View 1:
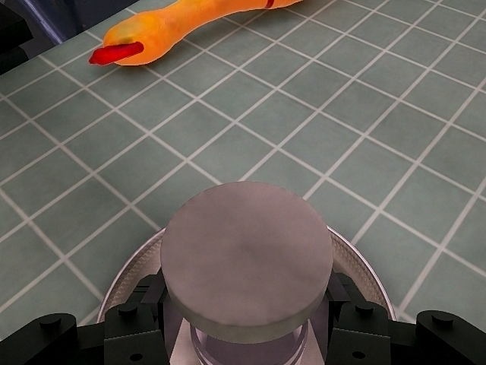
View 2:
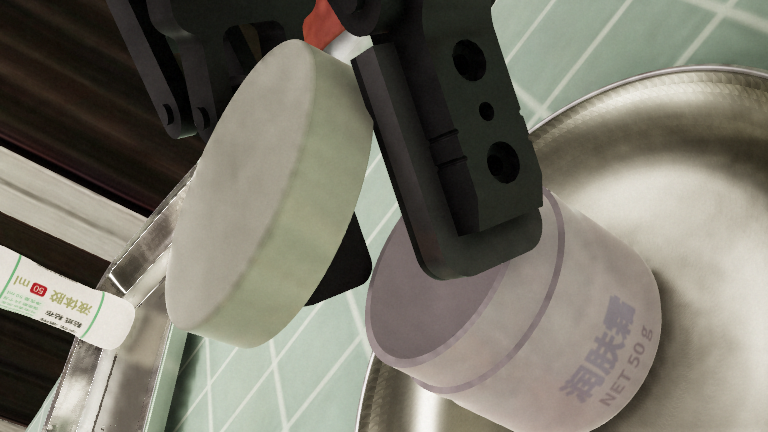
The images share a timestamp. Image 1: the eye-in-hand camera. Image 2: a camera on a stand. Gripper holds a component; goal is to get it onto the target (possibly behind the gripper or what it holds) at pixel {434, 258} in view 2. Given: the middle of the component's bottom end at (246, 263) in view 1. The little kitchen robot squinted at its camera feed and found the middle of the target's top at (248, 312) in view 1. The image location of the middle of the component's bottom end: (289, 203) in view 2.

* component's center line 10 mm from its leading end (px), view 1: (246, 245)
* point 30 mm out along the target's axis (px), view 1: (246, 279)
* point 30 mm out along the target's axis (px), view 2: (310, 189)
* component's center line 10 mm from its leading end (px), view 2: (238, 182)
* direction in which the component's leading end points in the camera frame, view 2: [0.81, 0.35, 0.46]
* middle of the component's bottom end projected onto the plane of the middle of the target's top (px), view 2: (428, 279)
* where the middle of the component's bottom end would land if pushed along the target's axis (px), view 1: (248, 301)

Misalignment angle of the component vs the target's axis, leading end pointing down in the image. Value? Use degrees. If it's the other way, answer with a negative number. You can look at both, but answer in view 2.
-6

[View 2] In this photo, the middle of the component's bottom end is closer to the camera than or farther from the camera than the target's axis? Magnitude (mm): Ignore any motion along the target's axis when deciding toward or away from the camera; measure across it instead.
1.6 mm closer

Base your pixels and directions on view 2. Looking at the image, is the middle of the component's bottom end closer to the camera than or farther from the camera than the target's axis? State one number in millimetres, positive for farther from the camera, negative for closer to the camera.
-1.6

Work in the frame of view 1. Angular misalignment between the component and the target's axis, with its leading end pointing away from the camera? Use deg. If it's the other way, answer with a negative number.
-6

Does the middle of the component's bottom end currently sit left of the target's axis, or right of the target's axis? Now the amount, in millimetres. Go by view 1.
0.2 mm right
